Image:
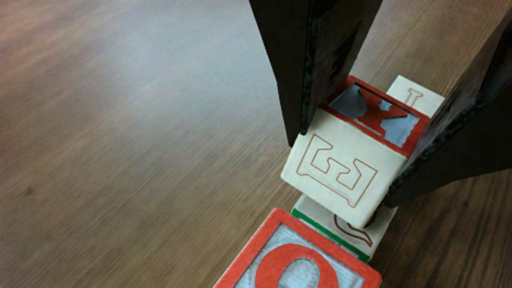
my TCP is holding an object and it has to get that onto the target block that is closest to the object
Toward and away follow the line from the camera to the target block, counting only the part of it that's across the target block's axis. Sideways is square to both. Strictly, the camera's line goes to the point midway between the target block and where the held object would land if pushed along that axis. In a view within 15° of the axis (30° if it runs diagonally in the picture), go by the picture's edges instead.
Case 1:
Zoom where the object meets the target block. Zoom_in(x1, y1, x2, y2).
zoom_in(190, 8, 470, 288)
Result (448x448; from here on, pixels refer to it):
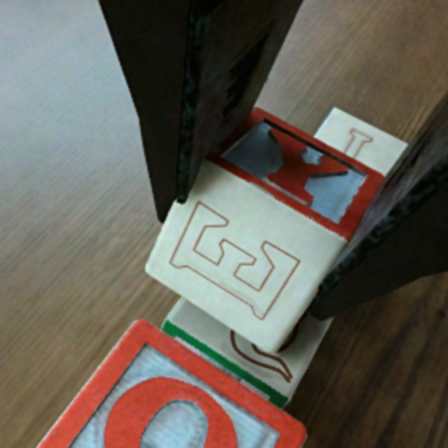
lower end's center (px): (233, 277)
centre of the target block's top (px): (257, 307)
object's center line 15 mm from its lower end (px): (263, 224)
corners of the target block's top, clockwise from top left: (229, 228), (345, 296), (290, 400), (163, 319)
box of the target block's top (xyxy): [163, 228, 345, 400]
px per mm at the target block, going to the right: 4.8
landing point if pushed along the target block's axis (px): (227, 288)
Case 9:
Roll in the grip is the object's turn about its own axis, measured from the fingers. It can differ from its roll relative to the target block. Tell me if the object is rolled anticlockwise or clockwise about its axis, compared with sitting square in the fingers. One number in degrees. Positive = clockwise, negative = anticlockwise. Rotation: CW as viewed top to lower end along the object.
1
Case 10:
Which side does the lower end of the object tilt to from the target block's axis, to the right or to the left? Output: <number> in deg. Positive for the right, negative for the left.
-1
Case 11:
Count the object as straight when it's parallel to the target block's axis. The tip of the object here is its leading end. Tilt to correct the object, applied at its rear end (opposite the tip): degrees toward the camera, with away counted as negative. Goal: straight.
16°
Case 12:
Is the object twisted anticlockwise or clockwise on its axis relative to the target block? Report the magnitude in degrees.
clockwise, 1°
